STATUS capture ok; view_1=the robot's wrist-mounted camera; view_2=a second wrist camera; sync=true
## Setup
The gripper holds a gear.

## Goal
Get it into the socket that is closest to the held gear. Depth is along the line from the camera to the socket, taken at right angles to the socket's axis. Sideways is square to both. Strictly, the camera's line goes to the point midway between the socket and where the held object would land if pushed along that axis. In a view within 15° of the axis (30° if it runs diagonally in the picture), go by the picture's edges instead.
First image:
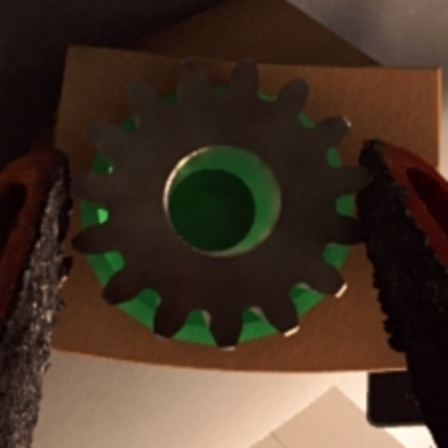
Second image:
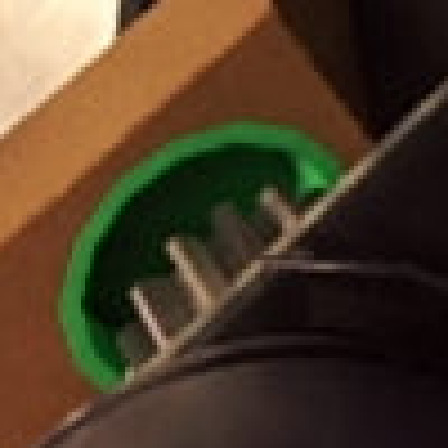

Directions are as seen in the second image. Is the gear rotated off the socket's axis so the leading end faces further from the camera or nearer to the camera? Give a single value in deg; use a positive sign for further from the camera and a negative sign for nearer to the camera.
-8
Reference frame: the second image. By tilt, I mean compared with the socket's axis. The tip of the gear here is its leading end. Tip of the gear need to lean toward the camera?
No
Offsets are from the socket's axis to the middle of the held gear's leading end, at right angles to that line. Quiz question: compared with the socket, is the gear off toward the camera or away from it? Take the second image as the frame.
Away from it
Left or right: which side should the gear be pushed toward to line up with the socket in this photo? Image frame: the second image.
left
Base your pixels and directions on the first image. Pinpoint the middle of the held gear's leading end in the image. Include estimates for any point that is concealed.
(211, 210)
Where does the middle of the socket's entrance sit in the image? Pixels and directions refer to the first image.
(217, 217)
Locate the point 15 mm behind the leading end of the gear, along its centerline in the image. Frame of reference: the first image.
(217, 205)
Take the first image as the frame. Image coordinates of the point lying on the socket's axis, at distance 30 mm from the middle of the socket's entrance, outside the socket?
(220, 236)
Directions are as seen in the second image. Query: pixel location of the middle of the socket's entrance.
(217, 270)
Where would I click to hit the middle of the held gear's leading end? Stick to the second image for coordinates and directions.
(247, 298)
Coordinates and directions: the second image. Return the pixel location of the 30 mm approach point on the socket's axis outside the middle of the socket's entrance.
(304, 398)
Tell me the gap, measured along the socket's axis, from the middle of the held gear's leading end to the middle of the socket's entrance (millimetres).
7.0
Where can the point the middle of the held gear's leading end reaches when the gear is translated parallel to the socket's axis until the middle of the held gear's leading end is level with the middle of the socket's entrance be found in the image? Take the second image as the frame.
(229, 271)
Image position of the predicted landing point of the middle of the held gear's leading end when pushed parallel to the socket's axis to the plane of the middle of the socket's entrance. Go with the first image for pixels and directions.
(211, 207)
